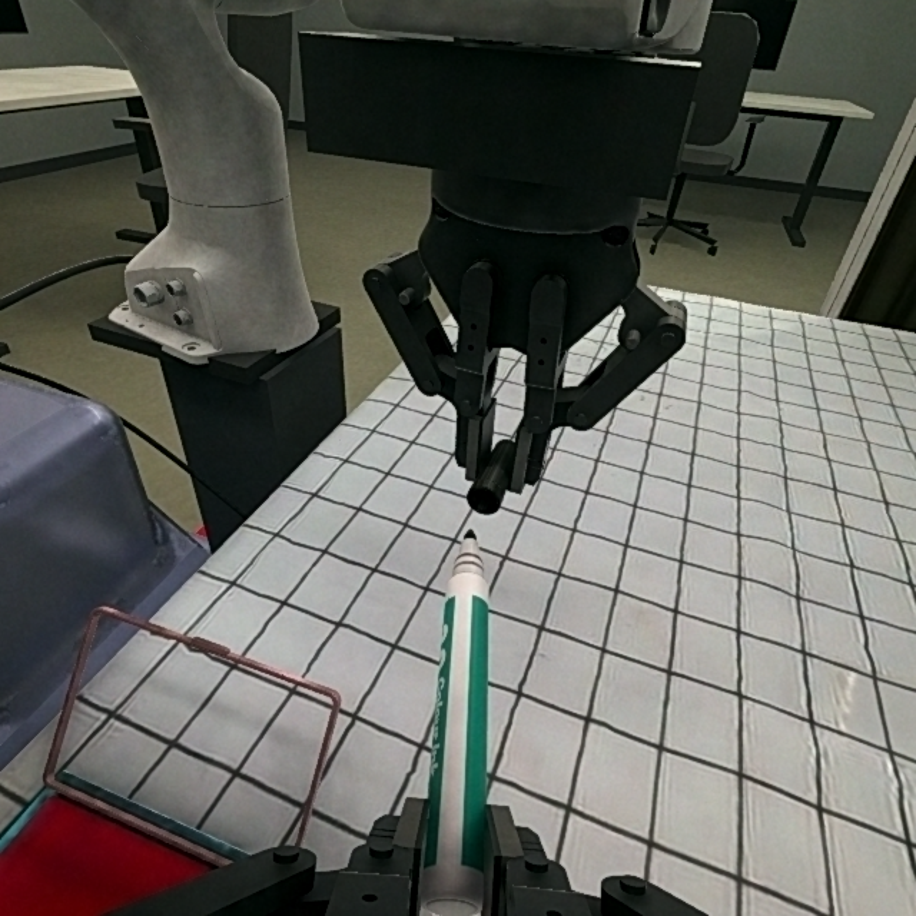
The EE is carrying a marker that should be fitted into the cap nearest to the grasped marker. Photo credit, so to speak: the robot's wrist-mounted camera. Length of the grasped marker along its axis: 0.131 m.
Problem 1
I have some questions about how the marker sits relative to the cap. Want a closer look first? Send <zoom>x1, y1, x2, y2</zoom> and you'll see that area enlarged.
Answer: <zoom>370, 460, 520, 610</zoom>
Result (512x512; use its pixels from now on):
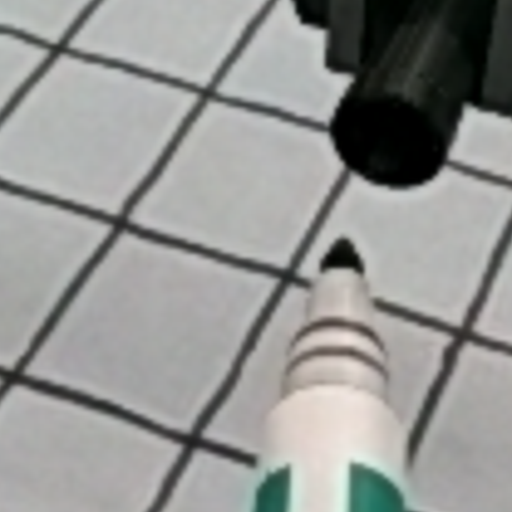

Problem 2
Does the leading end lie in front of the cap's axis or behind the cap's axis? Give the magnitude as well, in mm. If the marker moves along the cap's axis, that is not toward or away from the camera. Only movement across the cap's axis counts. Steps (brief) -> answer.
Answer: Leading end at (343, 240), cap at (386, 143)
Gap along the axis ≈ 22.3 mm
Pushed straight in, it lands at (395, 132)
Its miss has a component of 13.3 px toward the viewer
Scale that way ≈ 5.69 px/mm
Offset = 13.3 / 5.69 = 2.3 mm
Answer: In front, 2.3 mm

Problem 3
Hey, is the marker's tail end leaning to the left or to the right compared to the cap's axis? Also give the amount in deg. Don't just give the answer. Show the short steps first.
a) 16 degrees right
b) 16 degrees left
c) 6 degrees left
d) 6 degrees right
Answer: Leading end at (343, 240)
30 mm back along its center line: (333, 429)
If it were straight, that would be at (260, 411)
The difference has a component of 73.8 px to the right
At about 9.07 px/mm, that's 73.8 / 9.07 = 8.1 mm
Its tail end leans asin(8.1 / 30) = 16° that way, so its leading end points to the left
Answer: a

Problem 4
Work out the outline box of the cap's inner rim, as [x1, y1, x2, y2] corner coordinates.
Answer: [339, 104, 433, 181]

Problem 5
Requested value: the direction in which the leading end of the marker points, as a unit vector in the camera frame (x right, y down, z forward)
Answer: [0.05, -0.61, 0.79]

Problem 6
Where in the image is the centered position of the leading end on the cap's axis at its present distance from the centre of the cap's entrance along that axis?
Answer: (334, 251)
